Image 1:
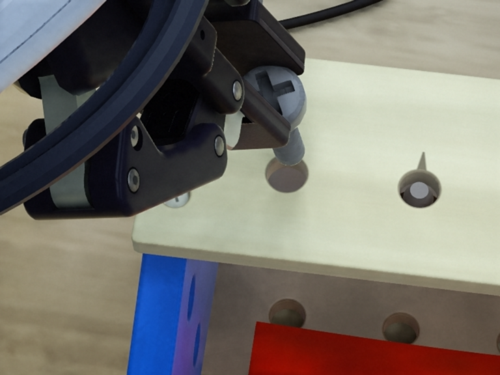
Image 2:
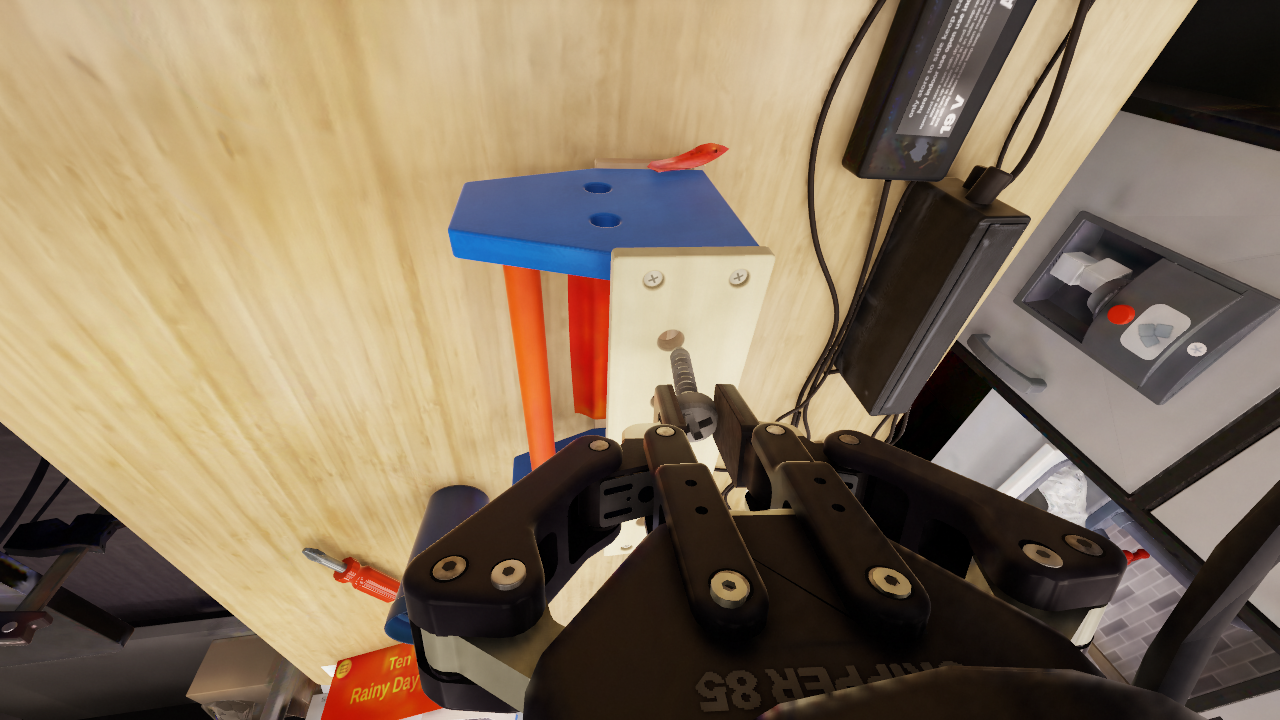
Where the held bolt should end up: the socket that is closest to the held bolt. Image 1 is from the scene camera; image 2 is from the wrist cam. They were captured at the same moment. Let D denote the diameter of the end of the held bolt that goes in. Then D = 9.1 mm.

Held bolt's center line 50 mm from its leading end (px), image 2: [693, 426]
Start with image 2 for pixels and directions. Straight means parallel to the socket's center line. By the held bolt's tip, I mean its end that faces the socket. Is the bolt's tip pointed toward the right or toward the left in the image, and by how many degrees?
Toward the right, 4.6°
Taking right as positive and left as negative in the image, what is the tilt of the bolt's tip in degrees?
4.6°
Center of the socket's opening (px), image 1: [286, 173]
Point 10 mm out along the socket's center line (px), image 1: [286, 158]
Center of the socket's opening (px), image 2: [670, 340]
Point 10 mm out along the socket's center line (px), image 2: [675, 354]
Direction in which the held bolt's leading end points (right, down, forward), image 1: [0.15, 0.33, 0.93]
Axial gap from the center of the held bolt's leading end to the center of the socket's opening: 7 mm
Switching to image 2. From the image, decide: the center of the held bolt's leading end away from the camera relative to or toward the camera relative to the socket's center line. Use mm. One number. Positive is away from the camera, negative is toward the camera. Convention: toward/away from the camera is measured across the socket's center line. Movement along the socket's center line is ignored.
+2
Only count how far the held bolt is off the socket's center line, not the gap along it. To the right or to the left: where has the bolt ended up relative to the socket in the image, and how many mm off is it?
To the right, 2 mm
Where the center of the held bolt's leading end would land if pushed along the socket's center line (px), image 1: [291, 166]
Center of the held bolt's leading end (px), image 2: [678, 351]
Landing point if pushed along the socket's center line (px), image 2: [675, 342]
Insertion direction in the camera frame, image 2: [-0.16, -0.65, 0.74]
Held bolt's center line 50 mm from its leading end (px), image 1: [268, 94]
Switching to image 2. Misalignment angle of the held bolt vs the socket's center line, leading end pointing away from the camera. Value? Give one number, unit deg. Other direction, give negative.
+8.8
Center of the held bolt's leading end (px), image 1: [291, 156]
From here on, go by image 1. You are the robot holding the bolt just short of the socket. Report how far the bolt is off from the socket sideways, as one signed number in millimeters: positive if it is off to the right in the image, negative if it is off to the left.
+2 mm
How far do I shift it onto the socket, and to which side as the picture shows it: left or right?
2 mm to the left
